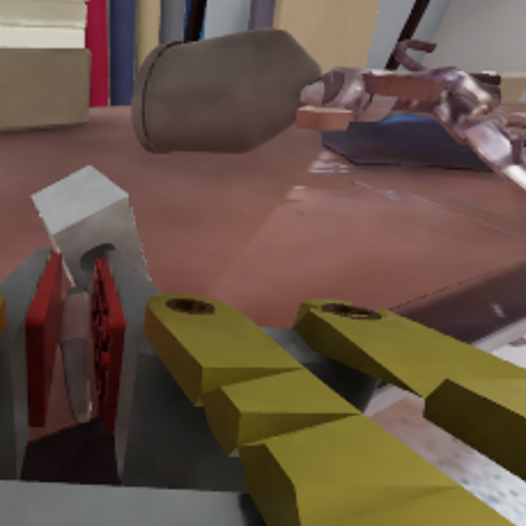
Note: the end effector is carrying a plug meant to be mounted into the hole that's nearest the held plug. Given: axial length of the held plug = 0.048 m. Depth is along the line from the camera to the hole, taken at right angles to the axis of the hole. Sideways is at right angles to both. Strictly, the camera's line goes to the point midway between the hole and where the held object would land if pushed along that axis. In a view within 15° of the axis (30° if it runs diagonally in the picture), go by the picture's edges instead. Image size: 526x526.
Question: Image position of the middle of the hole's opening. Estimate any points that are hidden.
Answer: (98, 258)

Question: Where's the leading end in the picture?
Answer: (77, 287)

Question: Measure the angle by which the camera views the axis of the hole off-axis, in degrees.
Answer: 31

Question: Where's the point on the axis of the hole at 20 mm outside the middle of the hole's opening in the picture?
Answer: (119, 287)

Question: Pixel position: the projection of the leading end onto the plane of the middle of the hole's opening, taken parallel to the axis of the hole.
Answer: (75, 283)

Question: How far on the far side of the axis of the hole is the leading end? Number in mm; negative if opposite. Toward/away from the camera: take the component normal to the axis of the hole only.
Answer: 3

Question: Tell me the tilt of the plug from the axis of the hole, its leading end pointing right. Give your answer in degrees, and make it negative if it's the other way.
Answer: 17

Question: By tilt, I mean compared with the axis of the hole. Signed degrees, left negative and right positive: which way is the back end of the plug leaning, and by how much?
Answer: -17°

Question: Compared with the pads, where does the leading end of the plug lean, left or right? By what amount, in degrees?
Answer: 1 degree left

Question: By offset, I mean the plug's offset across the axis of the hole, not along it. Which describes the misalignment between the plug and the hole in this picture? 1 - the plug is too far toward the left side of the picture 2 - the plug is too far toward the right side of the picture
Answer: 1
